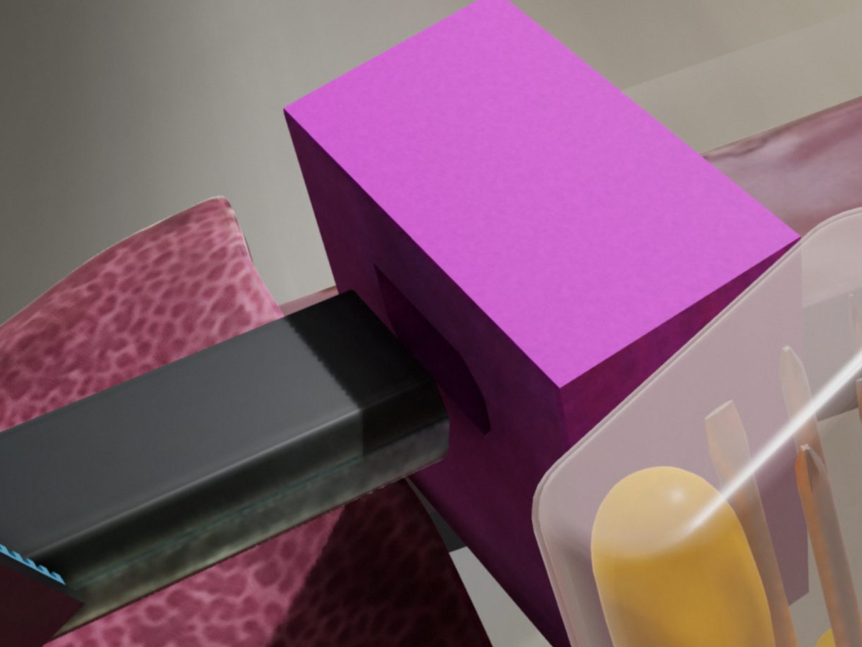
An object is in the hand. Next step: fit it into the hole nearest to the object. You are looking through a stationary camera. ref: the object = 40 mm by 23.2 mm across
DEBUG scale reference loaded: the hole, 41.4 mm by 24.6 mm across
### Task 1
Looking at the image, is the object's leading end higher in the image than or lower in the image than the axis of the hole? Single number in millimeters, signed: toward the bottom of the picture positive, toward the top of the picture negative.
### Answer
+0.9
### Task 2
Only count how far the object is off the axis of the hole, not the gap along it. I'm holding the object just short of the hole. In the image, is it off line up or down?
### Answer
down
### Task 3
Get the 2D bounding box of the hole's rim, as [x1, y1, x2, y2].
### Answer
[374, 263, 490, 434]
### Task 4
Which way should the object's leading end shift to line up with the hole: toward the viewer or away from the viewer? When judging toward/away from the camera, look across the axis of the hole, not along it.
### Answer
Toward
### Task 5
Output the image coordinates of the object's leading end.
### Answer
(400, 379)
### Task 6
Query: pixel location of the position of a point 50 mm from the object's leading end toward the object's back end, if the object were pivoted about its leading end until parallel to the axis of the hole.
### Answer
(202, 500)
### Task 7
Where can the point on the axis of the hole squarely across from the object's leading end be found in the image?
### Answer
(404, 372)
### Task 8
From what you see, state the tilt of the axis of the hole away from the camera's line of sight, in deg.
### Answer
75.5°
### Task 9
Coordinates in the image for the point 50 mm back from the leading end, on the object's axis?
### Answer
(194, 469)
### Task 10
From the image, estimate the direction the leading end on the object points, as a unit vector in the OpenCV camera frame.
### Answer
[0.84, -0.35, 0.41]
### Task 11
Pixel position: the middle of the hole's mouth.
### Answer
(433, 353)
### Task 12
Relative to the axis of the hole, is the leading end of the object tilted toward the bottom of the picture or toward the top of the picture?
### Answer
Down
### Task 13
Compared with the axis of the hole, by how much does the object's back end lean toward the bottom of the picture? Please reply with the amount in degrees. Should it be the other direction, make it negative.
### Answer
-7.3
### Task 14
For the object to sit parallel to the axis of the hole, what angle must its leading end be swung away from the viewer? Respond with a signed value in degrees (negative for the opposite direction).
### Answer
-9.4
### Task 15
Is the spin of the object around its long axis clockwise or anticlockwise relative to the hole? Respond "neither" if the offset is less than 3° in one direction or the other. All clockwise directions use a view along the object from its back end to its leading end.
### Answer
neither
